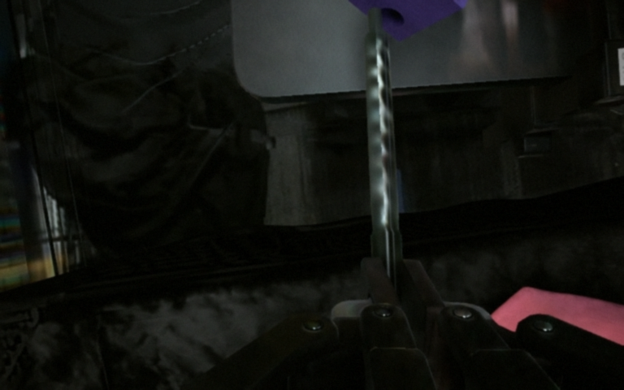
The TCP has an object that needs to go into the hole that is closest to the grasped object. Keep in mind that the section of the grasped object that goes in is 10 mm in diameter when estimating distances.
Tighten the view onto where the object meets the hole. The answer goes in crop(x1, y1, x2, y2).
crop(300, 0, 420, 120)
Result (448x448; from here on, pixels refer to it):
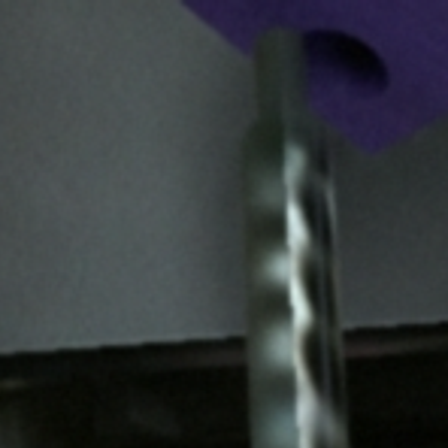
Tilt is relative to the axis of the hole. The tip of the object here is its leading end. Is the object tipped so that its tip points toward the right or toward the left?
Its tip points toward the left.
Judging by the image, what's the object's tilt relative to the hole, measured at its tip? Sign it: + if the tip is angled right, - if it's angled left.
-25.6°
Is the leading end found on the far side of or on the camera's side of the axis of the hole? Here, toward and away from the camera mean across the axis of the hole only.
camera's side
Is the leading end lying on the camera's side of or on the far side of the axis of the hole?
camera's side
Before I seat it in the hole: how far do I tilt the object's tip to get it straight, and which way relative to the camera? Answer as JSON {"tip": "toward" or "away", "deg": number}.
{"tip": "toward", "deg": 7.6}
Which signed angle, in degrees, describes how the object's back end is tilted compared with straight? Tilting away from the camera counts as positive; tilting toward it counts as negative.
-7.6°
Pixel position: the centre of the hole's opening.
(341, 65)
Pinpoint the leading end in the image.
(279, 44)
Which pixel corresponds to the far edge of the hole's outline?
(327, 91)
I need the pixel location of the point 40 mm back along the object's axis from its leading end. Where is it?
(295, 366)
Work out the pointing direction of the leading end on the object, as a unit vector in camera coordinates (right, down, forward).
[0.00, -0.96, 0.29]
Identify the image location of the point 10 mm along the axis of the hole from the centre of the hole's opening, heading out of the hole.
(305, 136)
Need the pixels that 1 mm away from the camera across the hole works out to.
5.3
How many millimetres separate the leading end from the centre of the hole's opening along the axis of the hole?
3.0 mm
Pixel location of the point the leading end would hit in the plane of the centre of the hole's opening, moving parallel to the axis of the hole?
(290, 23)
